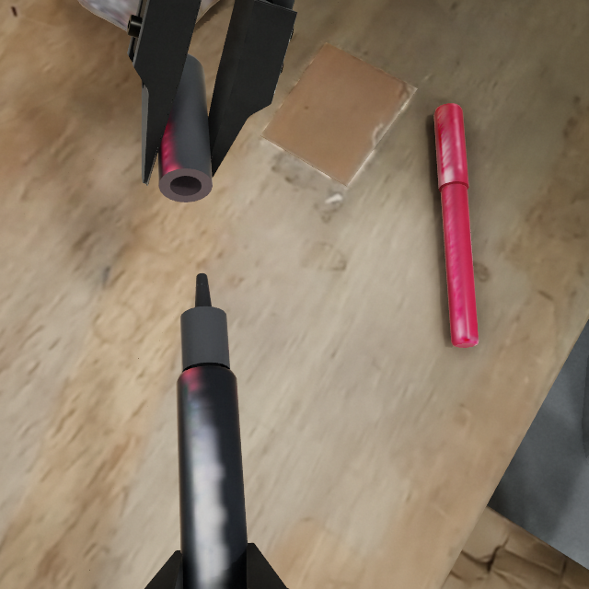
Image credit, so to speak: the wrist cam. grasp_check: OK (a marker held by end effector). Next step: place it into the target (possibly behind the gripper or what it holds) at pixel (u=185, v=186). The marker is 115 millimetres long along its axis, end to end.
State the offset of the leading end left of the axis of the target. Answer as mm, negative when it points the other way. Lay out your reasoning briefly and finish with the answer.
Leading end at (201, 275), target at (185, 186)
Gap along the axis ≈ 32.6 mm
Pushed straight in, it lands at (196, 178)
Its miss has a component of 10.9 px right
Scale that way ≈ 3.53 px/mm
Offset = 10.9 / 3.53 = 3.1 mm
So: -3.1
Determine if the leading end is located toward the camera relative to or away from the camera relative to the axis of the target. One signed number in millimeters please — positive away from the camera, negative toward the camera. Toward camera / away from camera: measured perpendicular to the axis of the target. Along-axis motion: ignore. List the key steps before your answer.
Leading end at (201, 275), target at (185, 186)
Gap along the axis ≈ 32.6 mm
Pushed straight in, it lands at (196, 178)
Its miss has a component of 7.6 px toward the camera
Scale that way ≈ 2.25 px/mm
Offset = 7.6 / 2.25 = 3.4 mm
So: -3.4
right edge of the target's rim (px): (201, 185)
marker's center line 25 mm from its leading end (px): (205, 363)
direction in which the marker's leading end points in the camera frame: [-0.11, -0.87, 0.48]
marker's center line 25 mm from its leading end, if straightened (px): (206, 362)
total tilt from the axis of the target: 1 degree
